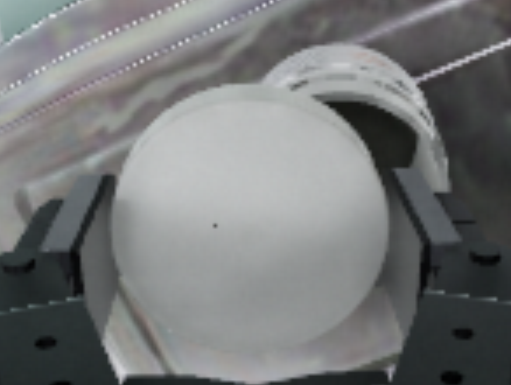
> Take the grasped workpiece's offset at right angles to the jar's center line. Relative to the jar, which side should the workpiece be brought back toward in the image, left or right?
Right
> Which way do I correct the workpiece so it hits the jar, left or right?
right
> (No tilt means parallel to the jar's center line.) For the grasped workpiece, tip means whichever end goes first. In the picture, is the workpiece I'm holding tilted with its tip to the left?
Yes
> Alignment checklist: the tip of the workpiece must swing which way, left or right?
right
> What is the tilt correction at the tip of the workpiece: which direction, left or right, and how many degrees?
Right, 5°
